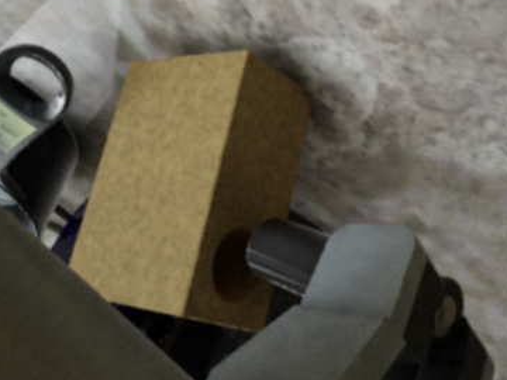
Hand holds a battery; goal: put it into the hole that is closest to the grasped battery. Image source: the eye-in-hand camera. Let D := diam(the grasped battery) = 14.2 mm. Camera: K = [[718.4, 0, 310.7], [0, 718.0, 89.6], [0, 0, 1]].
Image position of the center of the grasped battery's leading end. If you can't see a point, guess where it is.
[268, 246]

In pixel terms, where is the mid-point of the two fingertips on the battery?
[422, 285]

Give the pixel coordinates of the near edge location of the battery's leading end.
[246, 242]

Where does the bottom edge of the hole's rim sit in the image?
[232, 303]

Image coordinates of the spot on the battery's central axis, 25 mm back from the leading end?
[346, 277]

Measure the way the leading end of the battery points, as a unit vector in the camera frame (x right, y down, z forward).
[-0.69, -0.10, 0.72]

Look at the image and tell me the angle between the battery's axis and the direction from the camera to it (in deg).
44

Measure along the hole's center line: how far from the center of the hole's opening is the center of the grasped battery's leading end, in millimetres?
8.1 mm

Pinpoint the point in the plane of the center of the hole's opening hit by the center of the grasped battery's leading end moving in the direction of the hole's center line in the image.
[242, 243]

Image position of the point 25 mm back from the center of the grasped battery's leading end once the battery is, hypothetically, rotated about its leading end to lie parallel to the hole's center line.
[359, 256]

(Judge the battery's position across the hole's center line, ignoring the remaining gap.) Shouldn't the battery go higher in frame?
No

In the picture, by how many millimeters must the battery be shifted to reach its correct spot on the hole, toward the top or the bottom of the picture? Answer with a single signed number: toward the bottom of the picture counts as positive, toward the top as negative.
+5.2 mm

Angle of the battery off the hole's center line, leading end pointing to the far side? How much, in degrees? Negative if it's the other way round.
7

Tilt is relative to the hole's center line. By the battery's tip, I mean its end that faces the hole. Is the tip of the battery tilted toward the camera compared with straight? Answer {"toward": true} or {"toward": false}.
{"toward": false}

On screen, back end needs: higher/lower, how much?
Higher, 10°

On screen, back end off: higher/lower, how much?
Lower, 10°
